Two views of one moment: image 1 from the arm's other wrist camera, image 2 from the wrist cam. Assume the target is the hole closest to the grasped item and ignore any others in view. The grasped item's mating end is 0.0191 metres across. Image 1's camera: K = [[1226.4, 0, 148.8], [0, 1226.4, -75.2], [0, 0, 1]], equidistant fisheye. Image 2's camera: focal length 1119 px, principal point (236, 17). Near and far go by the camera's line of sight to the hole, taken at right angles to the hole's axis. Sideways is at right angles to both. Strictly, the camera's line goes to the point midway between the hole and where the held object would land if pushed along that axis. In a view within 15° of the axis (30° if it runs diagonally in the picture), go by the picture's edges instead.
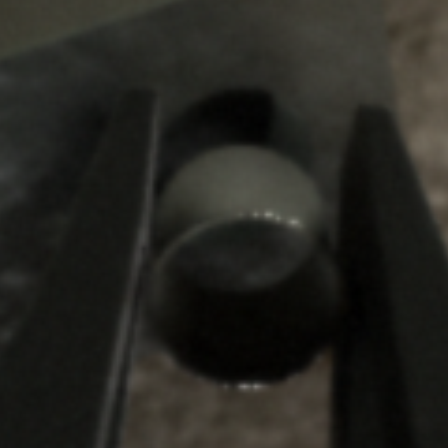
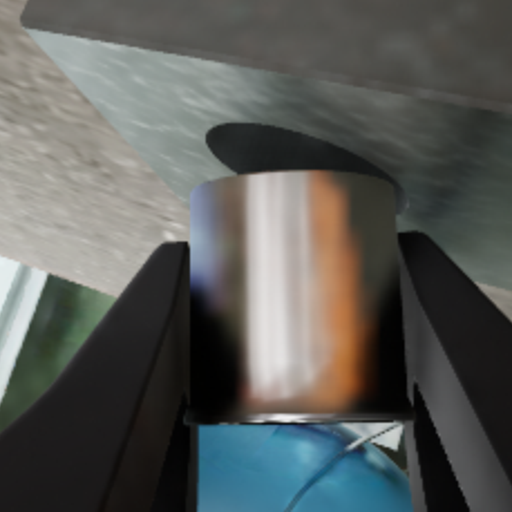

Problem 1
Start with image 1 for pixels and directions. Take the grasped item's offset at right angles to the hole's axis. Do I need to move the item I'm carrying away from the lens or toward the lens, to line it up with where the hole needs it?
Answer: I need to move it toward the lens.
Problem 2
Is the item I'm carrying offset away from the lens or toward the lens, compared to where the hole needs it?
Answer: It's offset away from the lens.
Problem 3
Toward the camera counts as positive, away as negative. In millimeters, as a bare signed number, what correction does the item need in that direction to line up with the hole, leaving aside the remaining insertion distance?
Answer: 3.9
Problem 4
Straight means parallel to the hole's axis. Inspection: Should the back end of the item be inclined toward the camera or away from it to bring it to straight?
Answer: The back end should be inclined 18° away from the camera.
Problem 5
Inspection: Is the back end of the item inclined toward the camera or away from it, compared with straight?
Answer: The back end is inclined 18° toward the camera.
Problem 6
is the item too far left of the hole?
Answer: yes
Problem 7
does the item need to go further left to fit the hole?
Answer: no
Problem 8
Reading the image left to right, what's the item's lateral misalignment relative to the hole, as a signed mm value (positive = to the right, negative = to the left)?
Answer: -2.7 mm
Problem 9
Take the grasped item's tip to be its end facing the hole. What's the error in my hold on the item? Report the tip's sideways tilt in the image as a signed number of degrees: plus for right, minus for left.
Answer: 12°
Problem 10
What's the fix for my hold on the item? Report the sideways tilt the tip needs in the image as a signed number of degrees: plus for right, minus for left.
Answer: -12°
